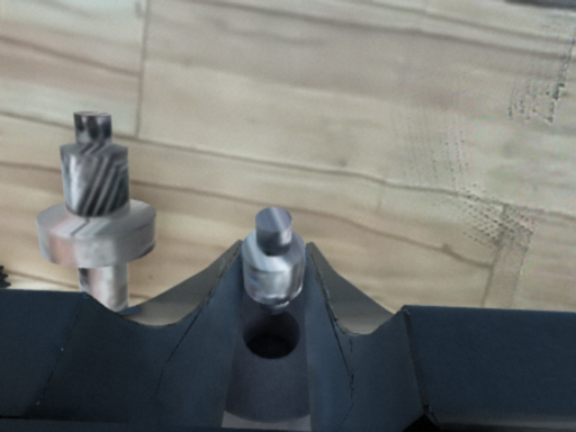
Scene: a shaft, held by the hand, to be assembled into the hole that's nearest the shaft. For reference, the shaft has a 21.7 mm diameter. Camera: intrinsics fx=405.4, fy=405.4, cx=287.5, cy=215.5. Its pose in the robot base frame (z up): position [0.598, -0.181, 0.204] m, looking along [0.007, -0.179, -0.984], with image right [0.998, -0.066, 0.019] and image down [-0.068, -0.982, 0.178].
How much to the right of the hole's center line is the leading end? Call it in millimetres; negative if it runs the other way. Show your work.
Leading end at [273, 300], hole at [271, 331]
Gap along the axis ≈ 14.9 mm
Pushed straight in, it lands at [271, 321]
Its miss has a component of 1.3 px to the left
Scale that way ≈ 2.41 px/mm
Offset = 1.3 / 2.41 = 0.5 mm
Answer: -0.5
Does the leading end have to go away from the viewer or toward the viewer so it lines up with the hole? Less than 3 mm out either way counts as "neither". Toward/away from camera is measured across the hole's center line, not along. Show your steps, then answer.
Leading end at [273, 300], hole at [271, 331]
Gap along the axis ≈ 14.9 mm
Pushed straight in, it lands at [271, 321]
Its miss has a component of 10.1 px away from the viewer
Scale that way ≈ 2.13 px/mm
Offset = 10.1 / 2.13 = 4.7 mm
Answer: Toward
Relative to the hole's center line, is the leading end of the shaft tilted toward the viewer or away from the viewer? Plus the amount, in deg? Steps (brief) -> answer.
Leading end at [273, 300]
30 mm back along its center line: [273, 247]
If it were straight, that would be at [278, 250]
The difference has a component of 2.7 px away from the viewer
At about 2.17 px/mm, that's 2.7 / 2.17 = 1.2 mm
Its rear end leans asin(1.2 / 30) = 2° that way, so its leading end points toward the viewer
Answer: 2 degrees toward
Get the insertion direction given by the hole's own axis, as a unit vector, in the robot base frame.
[-0.13, -0.83, -0.55]
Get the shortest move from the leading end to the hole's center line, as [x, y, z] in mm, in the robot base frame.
[0.0, -2.6, 4.0]
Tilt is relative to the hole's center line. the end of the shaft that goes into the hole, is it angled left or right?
right
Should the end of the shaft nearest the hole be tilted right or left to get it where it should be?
left
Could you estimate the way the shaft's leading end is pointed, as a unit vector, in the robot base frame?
[-0.07, -0.86, -0.51]
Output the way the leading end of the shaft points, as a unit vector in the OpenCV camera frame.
[-0.03, 0.76, 0.65]
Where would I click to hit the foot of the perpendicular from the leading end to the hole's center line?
[273, 311]
